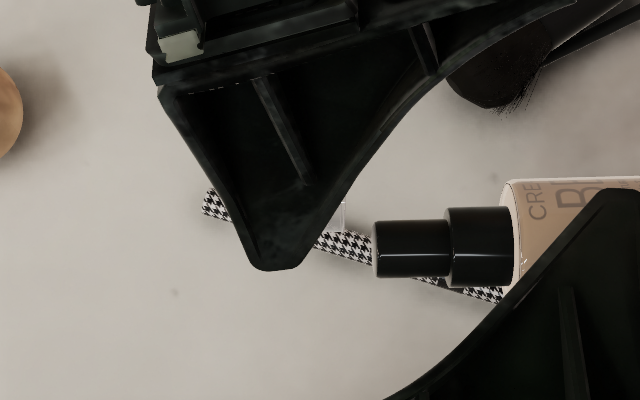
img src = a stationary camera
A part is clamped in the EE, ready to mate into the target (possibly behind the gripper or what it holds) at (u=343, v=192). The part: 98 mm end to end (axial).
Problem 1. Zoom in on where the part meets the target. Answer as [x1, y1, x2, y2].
[240, 90, 550, 400]
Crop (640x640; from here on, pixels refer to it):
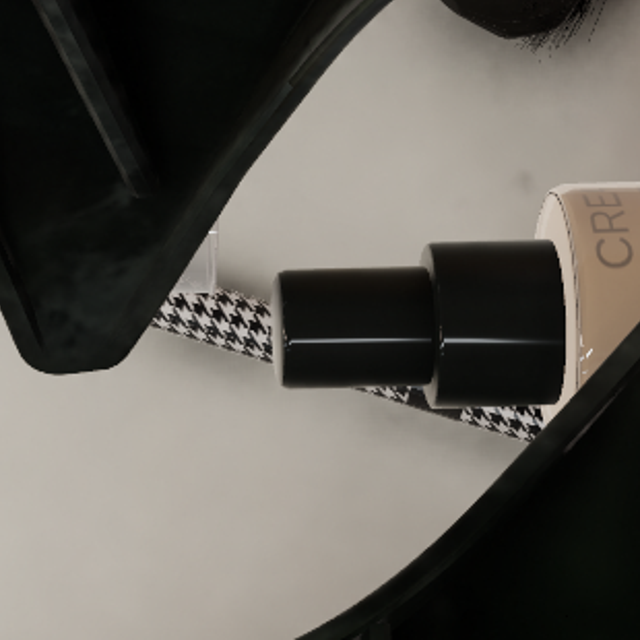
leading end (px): (275, 329)
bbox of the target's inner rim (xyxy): [209, 131, 217, 291]
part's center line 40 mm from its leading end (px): (570, 321)
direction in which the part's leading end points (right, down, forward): [-1.00, 0.03, -0.05]
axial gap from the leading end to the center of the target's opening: 8.6 mm
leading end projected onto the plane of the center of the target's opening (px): (211, 329)
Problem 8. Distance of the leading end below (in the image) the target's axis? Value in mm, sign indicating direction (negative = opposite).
15.8
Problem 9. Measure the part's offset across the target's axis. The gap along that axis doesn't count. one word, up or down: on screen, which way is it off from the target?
down
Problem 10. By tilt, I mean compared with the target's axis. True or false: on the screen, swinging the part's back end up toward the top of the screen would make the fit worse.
True
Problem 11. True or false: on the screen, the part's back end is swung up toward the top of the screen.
True
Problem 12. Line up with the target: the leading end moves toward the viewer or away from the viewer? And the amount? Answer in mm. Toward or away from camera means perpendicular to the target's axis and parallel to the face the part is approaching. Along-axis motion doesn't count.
Unclear from this view: probably between 4.0 mm toward and 16.0 mm away. A closer look or another angle would help.
